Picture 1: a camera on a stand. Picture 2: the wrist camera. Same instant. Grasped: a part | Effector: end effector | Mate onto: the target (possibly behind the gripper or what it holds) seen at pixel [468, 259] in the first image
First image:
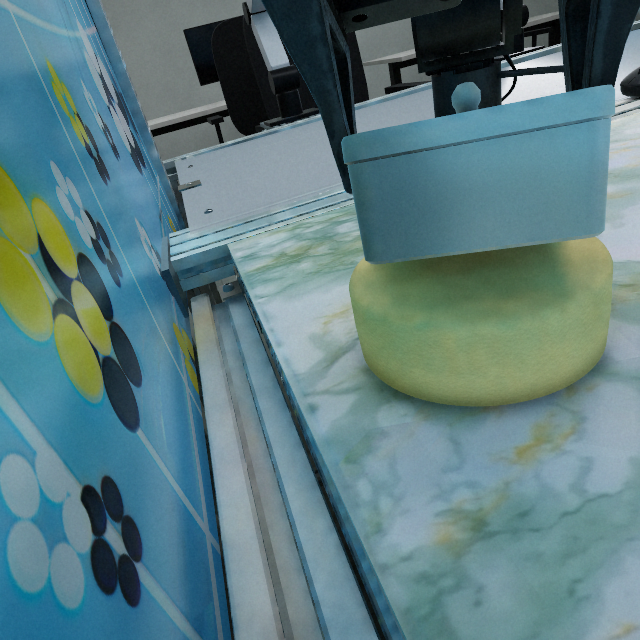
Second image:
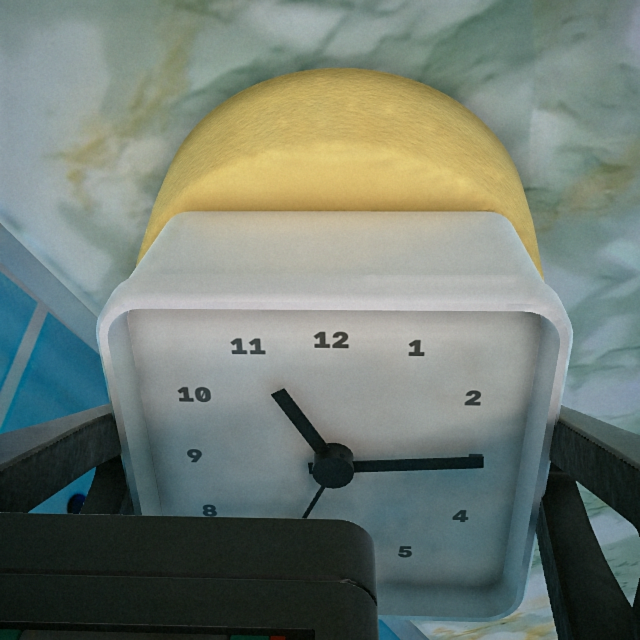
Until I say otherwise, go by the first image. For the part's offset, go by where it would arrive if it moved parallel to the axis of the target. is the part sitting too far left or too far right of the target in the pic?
too far right
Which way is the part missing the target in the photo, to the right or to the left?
It's missing it to the right.
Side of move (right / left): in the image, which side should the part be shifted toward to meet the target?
Left
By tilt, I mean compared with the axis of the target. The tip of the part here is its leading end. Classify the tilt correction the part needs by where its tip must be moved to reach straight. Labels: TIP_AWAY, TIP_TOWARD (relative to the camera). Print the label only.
TIP_AWAY
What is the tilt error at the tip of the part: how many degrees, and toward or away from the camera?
14° toward the camera
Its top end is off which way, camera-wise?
Away from the camera.
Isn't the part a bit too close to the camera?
Yes
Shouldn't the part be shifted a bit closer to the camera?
No
